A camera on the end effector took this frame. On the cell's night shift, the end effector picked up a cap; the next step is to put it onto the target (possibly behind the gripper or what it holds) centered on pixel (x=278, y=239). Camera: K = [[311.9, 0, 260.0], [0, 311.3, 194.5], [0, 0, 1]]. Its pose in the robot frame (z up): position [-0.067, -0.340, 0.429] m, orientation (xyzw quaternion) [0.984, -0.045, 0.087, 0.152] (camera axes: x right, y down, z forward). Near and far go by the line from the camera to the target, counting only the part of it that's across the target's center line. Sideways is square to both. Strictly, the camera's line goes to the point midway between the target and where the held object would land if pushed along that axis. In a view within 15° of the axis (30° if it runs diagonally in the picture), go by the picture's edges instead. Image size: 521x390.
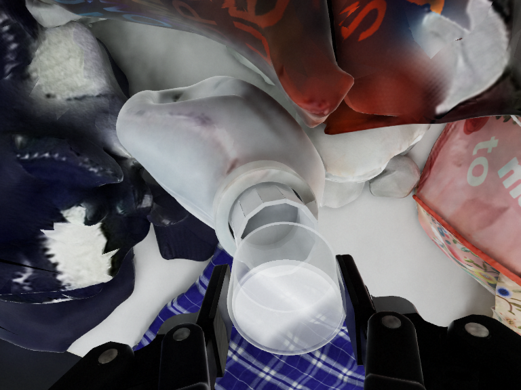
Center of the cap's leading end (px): (284, 269)
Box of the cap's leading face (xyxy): [232, 221, 337, 312]
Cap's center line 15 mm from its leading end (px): (285, 290)
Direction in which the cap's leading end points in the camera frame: [0.05, -0.33, 0.94]
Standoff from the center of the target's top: 12 mm
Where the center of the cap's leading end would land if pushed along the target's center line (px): (278, 256)
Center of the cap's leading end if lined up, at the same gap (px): (285, 251)
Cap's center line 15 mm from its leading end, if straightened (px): (294, 289)

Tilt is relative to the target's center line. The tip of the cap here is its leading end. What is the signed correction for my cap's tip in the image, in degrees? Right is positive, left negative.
-13°

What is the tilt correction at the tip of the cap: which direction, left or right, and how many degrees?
Left, 13°

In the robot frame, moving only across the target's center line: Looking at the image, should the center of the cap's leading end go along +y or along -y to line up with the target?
+y

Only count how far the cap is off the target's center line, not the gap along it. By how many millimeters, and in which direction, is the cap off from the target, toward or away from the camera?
8 mm away from the camera

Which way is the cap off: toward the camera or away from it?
Away from the camera, 8 mm.

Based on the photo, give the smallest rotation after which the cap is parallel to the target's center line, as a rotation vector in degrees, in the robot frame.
[-1, 14, 0]
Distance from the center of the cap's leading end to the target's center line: 9 mm
